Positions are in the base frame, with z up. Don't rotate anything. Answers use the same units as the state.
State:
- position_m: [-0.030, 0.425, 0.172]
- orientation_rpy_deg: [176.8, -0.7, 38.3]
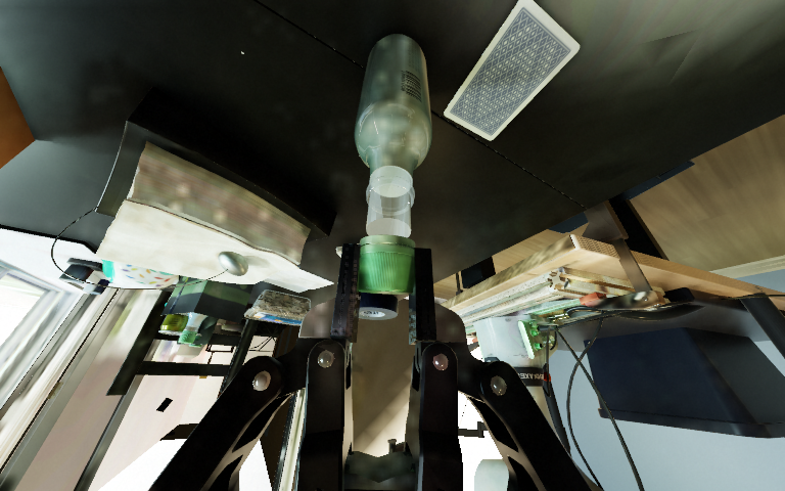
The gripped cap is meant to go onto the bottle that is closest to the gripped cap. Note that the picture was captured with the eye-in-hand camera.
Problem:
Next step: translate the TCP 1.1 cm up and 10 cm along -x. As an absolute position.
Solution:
[-0.130, 0.425, 0.183]
